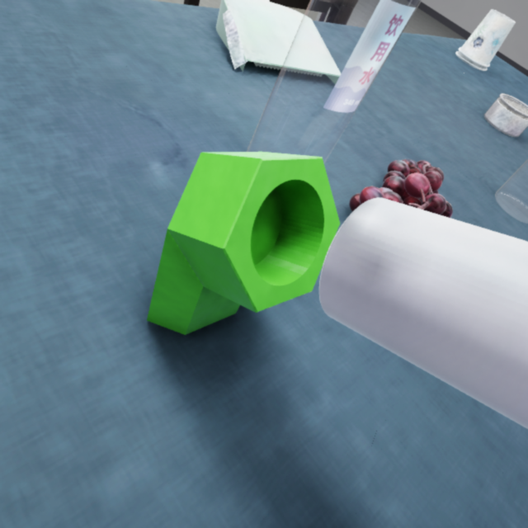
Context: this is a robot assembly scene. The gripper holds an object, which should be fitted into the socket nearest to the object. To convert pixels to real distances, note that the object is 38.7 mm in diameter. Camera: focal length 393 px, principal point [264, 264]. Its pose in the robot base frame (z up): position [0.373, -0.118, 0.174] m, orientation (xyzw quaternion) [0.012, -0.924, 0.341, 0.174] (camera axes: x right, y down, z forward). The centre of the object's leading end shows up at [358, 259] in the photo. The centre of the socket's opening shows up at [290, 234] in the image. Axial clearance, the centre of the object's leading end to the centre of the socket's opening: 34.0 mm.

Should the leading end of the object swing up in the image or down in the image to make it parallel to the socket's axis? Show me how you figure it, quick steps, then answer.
Leading end at [358, 259]
30 mm back along its center line: [457, 301]
If it were straight, that would be at [460, 288]
The difference has a component of 13.8 px down in the image
At about 3.96 px/mm, that's 13.8 / 3.96 = 3.5 mm
Its tail end leans asin(3.5 / 30) = 7° that way, so its leading end points up in the image
So: Down
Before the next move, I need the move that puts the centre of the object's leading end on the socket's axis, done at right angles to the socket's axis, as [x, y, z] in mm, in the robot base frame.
[-6.0, -3.4, -1.0]
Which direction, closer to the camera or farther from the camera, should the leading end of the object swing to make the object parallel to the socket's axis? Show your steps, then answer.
If it were straight, the object would be seen about 60° from end-on
It's seen about 64° from end-on
Its tail end leans 64 - 60 = 4° farther from the camera, so its leading end points closer to the camera
So: Farther
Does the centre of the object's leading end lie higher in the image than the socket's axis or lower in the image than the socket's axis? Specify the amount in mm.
Lower, 2.0 mm
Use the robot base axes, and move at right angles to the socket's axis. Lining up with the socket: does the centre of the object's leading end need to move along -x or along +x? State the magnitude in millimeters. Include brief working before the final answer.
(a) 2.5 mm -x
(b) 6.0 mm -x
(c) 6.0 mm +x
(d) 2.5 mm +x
Move down in the image ≈ -2.0 mm, along [0.09, 0.66, -0.75]
Move farther from the camera ≈ 6.6 mm, along [-0.88, -0.31, -0.37]
x: -2.0 × 0.09 + 6.6 × -0.88 = -6.0 mm
So: b
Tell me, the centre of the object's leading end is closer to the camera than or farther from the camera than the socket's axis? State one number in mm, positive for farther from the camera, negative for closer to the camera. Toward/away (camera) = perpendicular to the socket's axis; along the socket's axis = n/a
-6.6
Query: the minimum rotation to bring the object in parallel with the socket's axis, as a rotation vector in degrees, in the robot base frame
[6, 4, 0]
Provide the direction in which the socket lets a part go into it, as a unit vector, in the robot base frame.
[0.48, -0.69, -0.55]
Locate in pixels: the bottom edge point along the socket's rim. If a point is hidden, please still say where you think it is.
[276, 285]
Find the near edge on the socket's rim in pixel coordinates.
[253, 223]
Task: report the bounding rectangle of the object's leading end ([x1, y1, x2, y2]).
[317, 196, 393, 317]
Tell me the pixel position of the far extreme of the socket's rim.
[320, 242]
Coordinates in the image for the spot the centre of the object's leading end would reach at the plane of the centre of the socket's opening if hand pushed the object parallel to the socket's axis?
[277, 236]
